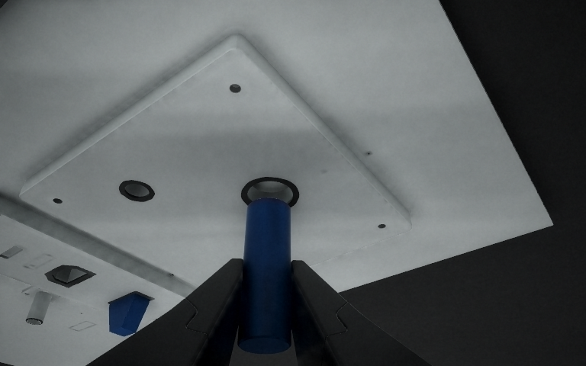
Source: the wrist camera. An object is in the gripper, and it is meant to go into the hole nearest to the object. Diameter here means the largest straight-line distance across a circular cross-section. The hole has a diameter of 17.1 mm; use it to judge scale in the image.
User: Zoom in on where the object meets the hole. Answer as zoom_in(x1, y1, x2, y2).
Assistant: zoom_in(100, 106, 360, 366)
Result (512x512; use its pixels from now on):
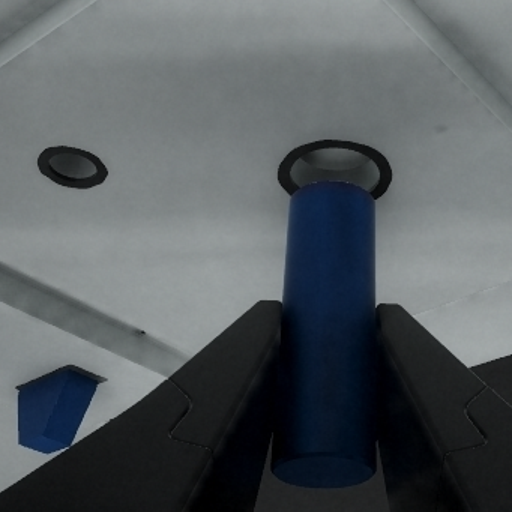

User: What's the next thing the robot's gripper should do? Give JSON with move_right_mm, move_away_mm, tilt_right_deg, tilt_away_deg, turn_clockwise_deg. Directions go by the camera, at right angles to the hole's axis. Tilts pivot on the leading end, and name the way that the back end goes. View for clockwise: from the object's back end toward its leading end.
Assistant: {"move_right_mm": 0.3, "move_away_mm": -0.2, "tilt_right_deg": 0, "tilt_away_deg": -1, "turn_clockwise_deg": 0}
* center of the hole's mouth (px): (335, 175)
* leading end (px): (332, 203)
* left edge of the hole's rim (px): (289, 174)
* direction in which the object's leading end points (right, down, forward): [-0.01, -0.79, 0.61]
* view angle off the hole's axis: 53°
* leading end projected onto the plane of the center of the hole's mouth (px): (333, 176)
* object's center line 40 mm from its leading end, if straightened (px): (326, 409)
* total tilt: 1°
